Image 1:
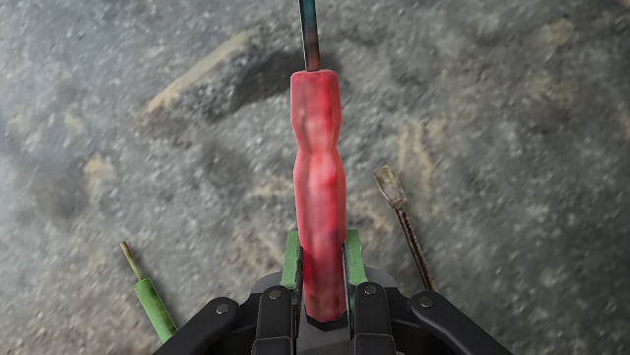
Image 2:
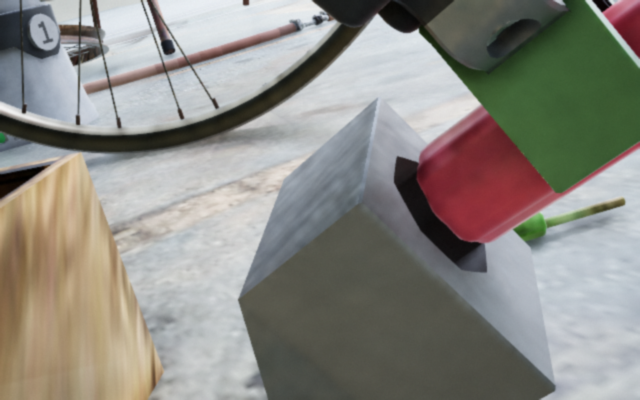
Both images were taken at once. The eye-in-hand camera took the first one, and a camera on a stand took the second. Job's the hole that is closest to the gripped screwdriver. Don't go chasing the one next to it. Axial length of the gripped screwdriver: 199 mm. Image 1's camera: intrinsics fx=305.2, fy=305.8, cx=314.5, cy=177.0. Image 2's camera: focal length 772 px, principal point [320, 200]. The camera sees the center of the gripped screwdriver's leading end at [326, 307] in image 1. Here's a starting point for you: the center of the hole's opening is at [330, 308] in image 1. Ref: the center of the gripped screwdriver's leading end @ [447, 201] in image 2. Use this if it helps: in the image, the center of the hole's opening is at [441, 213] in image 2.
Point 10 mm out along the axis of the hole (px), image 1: [328, 295]
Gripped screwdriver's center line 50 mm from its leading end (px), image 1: [321, 231]
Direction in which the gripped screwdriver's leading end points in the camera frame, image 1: [0.06, 0.91, 0.41]
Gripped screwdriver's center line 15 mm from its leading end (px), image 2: [505, 161]
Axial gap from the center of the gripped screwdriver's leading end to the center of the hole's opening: 0.0019 m
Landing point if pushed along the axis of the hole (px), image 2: [440, 207]
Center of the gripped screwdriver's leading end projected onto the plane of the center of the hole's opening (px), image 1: [326, 309]
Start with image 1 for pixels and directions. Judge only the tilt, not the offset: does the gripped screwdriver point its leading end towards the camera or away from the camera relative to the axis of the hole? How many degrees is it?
Towards, 0.8°
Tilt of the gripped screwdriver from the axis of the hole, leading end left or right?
Left
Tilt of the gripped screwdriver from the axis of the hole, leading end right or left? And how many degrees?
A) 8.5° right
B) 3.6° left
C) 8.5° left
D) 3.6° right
B
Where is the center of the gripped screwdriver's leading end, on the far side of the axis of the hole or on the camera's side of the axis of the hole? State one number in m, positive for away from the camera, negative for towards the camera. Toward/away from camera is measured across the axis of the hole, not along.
-0.0006
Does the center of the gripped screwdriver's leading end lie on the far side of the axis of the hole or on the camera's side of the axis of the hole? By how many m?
Camera's side, 0.0006 m
